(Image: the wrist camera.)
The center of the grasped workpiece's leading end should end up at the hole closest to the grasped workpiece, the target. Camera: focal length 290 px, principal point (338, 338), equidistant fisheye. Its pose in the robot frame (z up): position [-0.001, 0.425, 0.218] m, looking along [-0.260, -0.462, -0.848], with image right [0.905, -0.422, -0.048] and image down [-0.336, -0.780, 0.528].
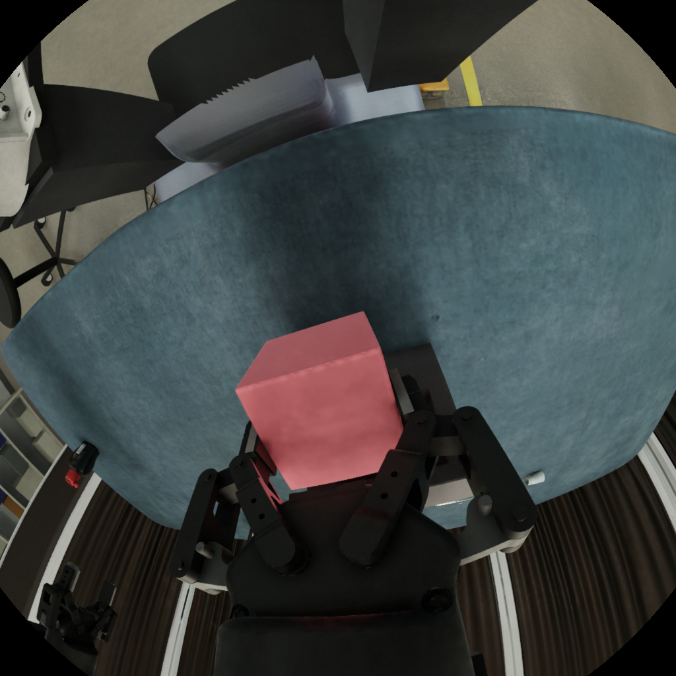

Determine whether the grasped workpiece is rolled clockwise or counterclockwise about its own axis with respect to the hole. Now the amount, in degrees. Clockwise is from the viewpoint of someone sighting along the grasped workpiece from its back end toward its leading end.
6° counterclockwise
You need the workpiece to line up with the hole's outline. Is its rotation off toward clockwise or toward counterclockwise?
It's off toward counterclockwise.
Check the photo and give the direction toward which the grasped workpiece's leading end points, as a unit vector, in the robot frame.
[-0.11, -0.97, 0.20]
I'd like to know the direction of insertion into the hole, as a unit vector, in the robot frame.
[-0.13, -0.99, 0.00]
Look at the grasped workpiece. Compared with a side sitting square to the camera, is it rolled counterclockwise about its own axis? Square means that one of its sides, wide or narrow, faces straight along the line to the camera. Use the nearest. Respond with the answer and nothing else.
No
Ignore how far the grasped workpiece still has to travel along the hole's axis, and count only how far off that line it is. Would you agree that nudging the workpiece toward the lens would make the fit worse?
Yes
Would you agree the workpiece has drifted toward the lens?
Yes
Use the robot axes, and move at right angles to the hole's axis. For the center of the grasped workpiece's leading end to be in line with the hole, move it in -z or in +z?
-z
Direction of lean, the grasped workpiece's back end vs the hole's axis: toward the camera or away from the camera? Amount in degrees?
12° away
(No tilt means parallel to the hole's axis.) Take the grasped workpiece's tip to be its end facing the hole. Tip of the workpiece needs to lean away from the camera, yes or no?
Yes
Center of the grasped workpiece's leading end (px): (347, 441)
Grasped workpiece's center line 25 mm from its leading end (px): (335, 411)
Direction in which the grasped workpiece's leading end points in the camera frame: [0.30, 0.90, 0.30]
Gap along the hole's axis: 9.4 mm
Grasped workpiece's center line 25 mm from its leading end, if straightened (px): (335, 417)
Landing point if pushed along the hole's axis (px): (351, 449)
